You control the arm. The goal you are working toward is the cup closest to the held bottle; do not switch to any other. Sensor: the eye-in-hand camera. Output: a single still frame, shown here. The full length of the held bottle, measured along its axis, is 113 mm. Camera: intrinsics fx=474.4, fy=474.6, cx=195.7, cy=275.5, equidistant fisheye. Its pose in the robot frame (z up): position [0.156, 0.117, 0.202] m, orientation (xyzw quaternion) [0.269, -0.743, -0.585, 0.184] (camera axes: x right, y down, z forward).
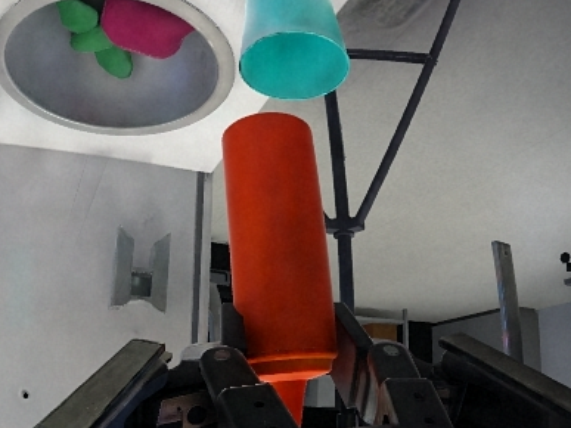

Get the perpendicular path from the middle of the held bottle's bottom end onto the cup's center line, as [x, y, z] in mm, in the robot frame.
[-10.6, -8.1, 0.0]
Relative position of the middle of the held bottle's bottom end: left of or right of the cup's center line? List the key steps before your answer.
Leading end at (266, 135), cup at (294, 68)
Gap along the axis ≈ 35.9 mm
Pushed straight in, it lands at (264, 66)
Its miss has a component of 30.3 px left
Scale that way ≈ 2.32 px/mm
Offset = 30.3 / 2.32 = 13.1 mm
Answer: left
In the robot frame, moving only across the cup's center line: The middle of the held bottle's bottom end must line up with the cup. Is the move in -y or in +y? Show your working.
Move right ≈ 13.1 mm, along [-0.66, -0.75, 0.00]
Move away from the camera ≈ 2.6 mm, along [-0.75, 0.66, 0.00]
y: 13.1 × -0.75 + 2.6 × 0.66 = -8.1 mm
Answer: -y
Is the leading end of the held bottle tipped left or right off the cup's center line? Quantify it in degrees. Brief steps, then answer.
Leading end at (266, 135)
50 mm back along its center line: (279, 257)
If it were straight, that would be at (268, 257)
The difference has a component of 10.9 px right
At about 2.81 px/mm, that's 10.9 / 2.81 = 3.9 mm
Its back end leans asin(3.9 / 50) = 4° that way, so its leading end points left
Answer: left, 4°
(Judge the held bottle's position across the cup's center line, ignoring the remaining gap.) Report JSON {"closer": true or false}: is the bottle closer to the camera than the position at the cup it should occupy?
{"closer": true}
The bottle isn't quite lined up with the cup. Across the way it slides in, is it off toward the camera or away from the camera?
toward
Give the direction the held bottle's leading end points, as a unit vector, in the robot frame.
[0.05, 0.06, -1.00]
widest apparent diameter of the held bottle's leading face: 90 px
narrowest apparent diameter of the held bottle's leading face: 47 px
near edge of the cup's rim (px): (293, 32)
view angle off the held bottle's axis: 58°
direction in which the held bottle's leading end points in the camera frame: [-0.03, -0.96, 0.27]
